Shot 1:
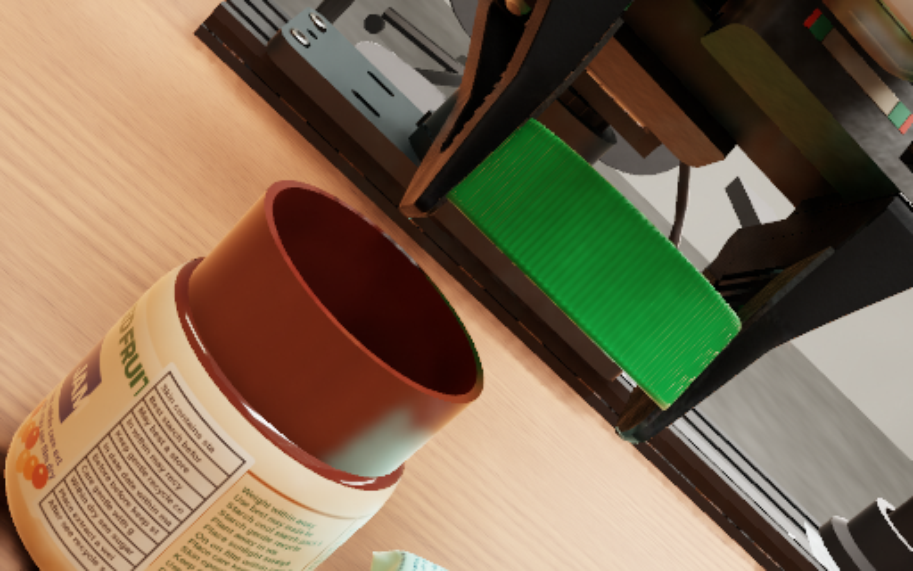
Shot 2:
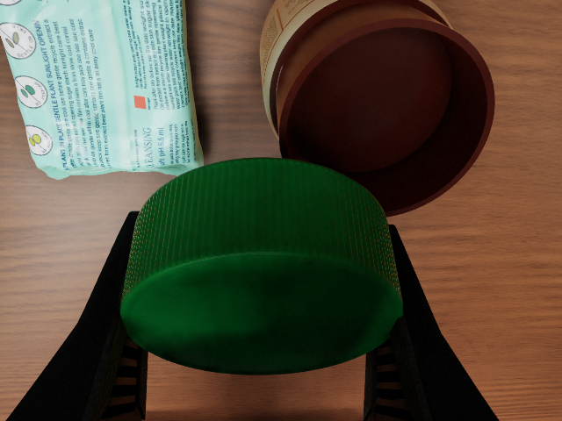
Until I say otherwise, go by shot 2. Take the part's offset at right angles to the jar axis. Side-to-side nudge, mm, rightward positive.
40.1 mm
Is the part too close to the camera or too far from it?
Too far
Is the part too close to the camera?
No.
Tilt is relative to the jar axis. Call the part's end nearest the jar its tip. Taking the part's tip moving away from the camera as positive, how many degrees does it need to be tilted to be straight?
14°
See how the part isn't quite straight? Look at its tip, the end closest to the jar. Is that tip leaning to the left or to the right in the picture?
Right
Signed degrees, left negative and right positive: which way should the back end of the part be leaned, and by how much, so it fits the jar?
+6°
